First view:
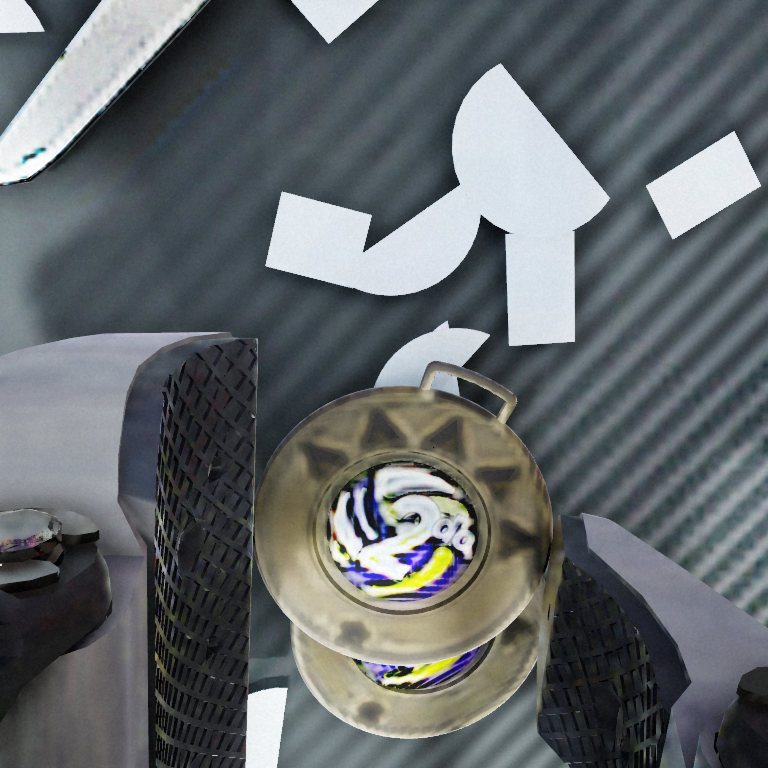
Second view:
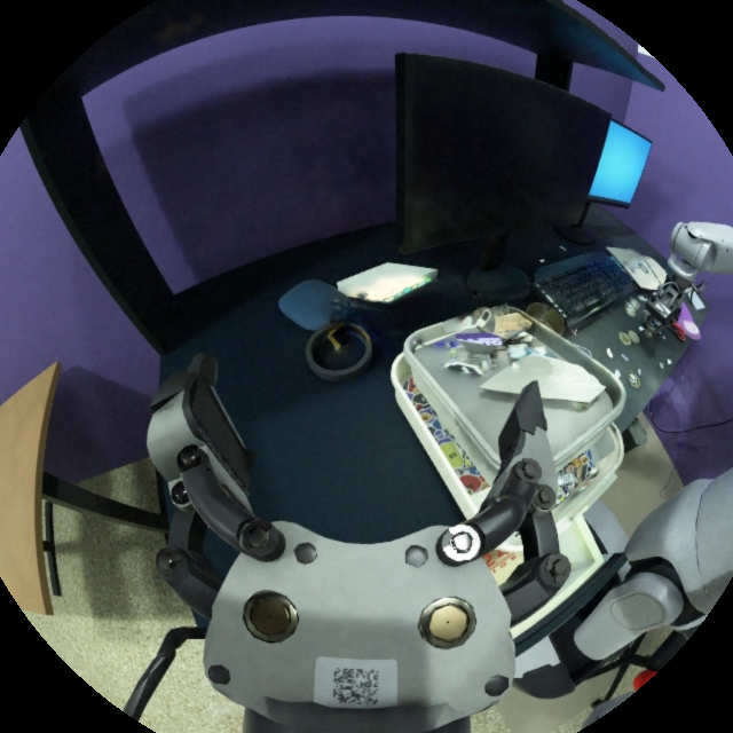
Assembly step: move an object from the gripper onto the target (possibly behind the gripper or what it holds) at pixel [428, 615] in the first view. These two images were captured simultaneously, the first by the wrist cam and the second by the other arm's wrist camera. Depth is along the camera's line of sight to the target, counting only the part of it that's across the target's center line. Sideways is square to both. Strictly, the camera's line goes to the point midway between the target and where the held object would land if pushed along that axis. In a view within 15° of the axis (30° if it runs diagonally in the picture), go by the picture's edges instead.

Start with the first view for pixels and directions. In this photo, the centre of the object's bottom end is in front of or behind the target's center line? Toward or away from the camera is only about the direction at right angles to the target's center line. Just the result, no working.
In front

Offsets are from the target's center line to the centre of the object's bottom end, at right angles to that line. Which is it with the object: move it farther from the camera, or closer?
Move it farther from the camera, 18.9 mm.
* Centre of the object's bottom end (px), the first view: (407, 516)
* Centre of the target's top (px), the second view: (650, 333)
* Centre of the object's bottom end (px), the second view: (652, 329)
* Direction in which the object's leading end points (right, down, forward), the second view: [0.13, 0.65, 0.75]
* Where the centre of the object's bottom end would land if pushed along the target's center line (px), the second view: (651, 330)
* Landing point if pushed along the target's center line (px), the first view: (398, 494)
